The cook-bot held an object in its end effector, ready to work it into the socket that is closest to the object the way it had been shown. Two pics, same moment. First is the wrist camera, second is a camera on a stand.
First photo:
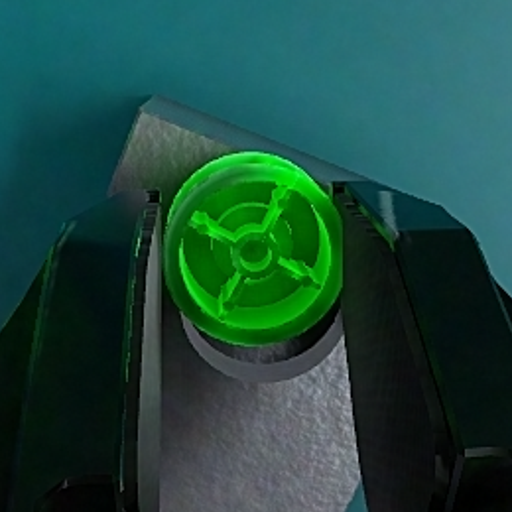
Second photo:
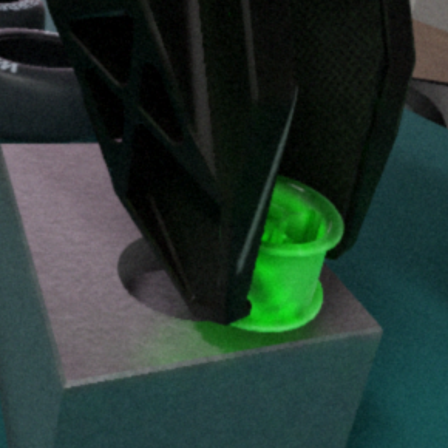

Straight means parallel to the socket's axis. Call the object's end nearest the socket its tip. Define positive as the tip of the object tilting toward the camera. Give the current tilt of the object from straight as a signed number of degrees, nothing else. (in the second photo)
-2
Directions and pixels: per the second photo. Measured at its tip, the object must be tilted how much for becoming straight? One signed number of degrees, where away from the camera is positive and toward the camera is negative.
-2°
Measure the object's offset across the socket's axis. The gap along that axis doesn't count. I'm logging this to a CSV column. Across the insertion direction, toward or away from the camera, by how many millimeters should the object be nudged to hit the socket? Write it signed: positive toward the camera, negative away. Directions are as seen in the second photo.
-4
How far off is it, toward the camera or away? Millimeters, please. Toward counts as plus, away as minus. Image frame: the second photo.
+4 mm
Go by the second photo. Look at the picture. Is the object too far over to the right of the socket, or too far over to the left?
right
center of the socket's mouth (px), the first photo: [265, 303]
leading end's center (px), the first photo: [249, 235]
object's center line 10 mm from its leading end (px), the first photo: [254, 252]
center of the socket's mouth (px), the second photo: [191, 272]
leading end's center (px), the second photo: [252, 282]
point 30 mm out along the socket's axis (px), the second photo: [232, 84]
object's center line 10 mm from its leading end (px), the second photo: [267, 222]
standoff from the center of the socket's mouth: 0.003 m
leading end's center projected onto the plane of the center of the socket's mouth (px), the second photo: [247, 302]
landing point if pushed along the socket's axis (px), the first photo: [249, 230]
